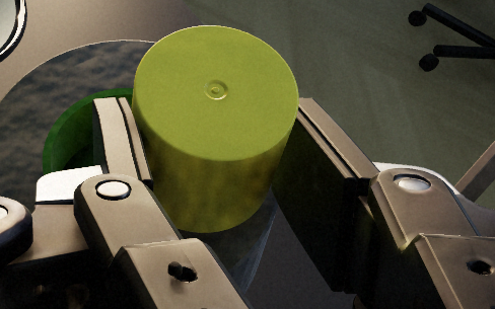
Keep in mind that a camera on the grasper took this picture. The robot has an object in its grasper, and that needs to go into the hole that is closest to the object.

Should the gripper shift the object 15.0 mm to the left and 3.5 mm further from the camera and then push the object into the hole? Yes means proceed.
No. Swing the object's back end 2° to the left, pivoting on its leading end. Then make that move, and guide it straight in.

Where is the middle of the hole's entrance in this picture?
(127, 158)

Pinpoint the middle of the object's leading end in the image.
(197, 166)

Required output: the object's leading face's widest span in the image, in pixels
146

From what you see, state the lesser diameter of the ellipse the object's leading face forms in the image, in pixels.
125

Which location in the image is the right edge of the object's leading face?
(270, 175)

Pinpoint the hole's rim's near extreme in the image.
(119, 227)

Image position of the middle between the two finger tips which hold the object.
(198, 143)

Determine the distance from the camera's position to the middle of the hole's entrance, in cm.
19.0 cm

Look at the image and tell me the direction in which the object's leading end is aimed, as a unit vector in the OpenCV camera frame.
[0.02, 0.57, 0.82]

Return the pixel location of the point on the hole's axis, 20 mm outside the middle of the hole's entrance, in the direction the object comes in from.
(128, 107)

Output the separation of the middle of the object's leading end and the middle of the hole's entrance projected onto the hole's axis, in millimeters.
5.2

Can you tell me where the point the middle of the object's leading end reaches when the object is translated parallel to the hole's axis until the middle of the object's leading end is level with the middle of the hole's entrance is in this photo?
(195, 178)
